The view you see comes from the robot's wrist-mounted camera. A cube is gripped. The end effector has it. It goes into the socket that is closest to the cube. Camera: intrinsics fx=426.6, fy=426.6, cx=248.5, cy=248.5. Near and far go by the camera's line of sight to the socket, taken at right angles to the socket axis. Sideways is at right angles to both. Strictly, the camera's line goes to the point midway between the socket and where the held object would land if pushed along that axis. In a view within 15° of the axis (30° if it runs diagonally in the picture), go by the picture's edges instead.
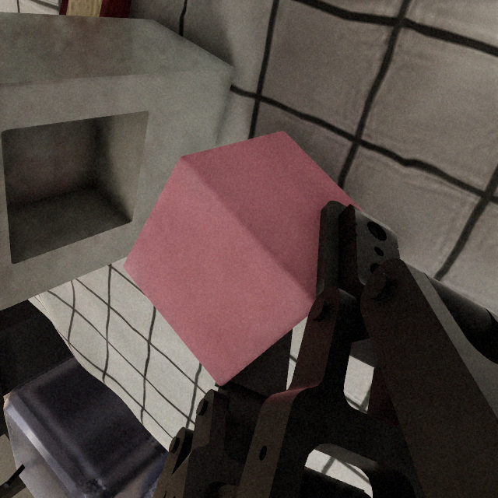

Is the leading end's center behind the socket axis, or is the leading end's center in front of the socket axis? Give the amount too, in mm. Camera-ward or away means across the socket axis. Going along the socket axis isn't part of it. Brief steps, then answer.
Leading end at (203, 196), socket at (81, 186)
Gap along the axis ≈ 40.7 mm
Pushed straight in, it lands at (126, 135)
Its miss has a component of 0.1 px away from the viewer
Scale that way ≈ 2.01 px/mm
Offset = 0.1 / 2.01 = 0.0 mm
So: 0.0 mm
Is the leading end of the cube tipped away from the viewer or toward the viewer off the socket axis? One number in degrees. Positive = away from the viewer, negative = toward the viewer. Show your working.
If it were straight, the cube would be seen about 60° from end-on
It's seen about 71° from end-on
Its rear end leans 71 - 60 = 11° away from the viewer, so its leading end points toward the viewer
So: -11
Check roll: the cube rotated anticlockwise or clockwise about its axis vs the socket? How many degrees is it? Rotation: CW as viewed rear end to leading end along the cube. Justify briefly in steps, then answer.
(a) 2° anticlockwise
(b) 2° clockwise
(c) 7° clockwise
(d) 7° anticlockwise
Across its leading end, its midline runs from (174, 241) to (239, 138)
Matched to the socket, that would run from (176, 240) to (237, 139)
So it's rolled about 2° clockwise
So: b
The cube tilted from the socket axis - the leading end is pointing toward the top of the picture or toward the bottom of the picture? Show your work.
Leading end at (203, 196)
50 mm back along its center line: (305, 312)
If it were straight, that would be at (322, 290)
The difference has a component of 25.7 px toward the bottom of the picture
At about 3.34 px/mm, that's 25.7 / 3.34 = 7.7 mm
Its rear end leans asin(7.7 / 50) = 9° that way, so its leading end points toward the top of the picture
So: Up
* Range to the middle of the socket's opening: 16.7 cm
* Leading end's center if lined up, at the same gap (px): (154, 252)
